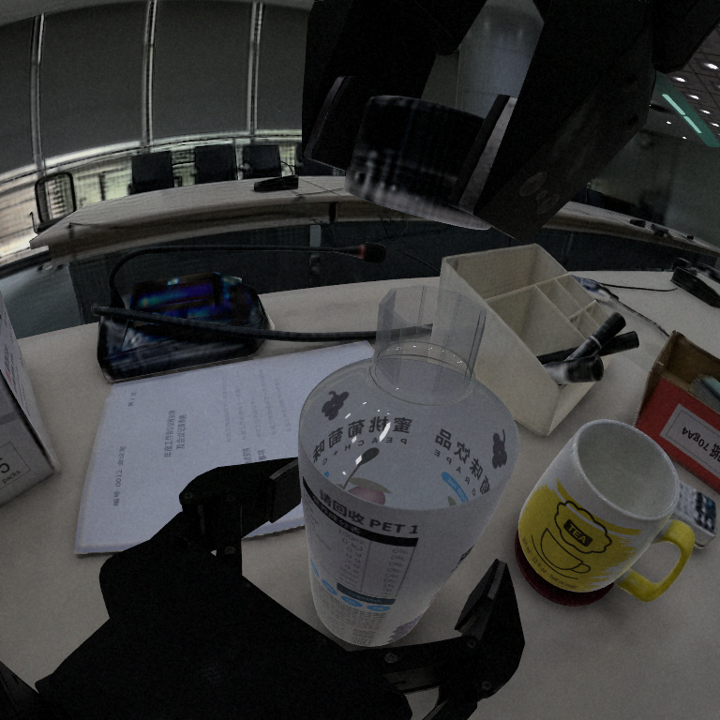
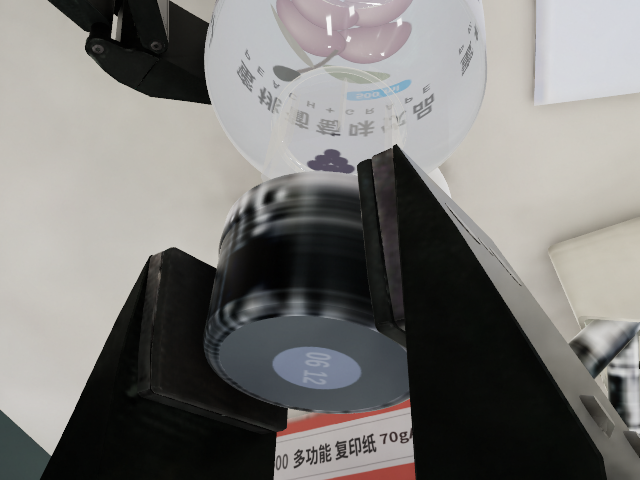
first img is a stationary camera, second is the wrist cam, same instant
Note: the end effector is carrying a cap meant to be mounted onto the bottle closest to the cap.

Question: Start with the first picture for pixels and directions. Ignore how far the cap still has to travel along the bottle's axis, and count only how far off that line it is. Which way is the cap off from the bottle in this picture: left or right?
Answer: left
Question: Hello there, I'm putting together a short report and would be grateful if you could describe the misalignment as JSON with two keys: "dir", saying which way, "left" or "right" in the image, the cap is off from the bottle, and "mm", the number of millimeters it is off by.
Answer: {"dir": "left", "mm": 7}
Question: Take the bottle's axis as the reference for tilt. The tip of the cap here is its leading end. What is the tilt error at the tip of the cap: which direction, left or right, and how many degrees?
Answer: Left, 8.3°
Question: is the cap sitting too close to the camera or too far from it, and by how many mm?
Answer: too close to the camera, 2 mm
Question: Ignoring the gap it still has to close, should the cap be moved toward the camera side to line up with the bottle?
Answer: No
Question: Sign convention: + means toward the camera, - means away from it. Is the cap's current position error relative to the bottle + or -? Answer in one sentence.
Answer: The error is +.
